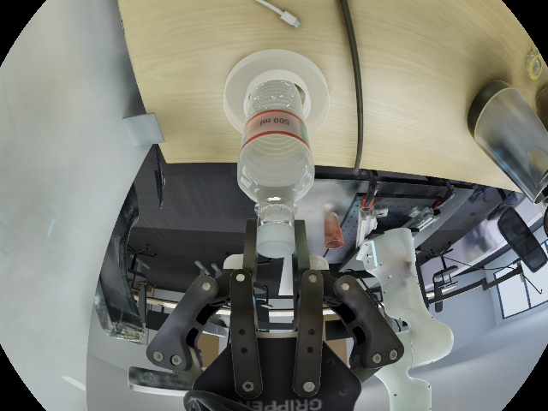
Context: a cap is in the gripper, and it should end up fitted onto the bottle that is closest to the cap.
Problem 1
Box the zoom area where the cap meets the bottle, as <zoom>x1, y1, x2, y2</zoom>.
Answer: <zoom>220, 180, 320, 280</zoom>
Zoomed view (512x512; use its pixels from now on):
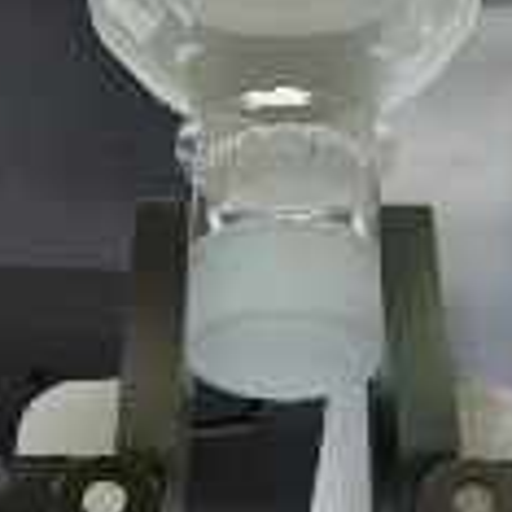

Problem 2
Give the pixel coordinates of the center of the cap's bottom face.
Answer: [285, 278]

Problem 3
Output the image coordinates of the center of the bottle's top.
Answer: [287, 225]

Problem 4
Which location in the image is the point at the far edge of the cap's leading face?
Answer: [285, 331]

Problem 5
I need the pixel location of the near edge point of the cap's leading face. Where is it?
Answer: [284, 214]

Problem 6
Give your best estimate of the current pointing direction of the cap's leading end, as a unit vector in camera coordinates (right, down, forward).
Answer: [0.00, -0.76, 0.65]

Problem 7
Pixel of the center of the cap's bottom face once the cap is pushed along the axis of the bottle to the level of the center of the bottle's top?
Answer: [285, 237]

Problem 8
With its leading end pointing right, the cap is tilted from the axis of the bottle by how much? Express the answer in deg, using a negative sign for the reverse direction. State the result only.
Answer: 0

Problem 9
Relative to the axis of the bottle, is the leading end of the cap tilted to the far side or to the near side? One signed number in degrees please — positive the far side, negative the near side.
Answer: 6

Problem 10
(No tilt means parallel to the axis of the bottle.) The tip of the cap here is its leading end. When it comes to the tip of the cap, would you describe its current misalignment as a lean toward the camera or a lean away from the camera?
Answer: Away

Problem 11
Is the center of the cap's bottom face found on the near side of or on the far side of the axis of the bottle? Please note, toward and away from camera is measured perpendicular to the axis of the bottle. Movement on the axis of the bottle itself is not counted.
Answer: far side

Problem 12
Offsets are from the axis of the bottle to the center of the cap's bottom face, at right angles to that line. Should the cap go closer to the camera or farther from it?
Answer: Closer

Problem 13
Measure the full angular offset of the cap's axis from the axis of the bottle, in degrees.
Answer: 6°
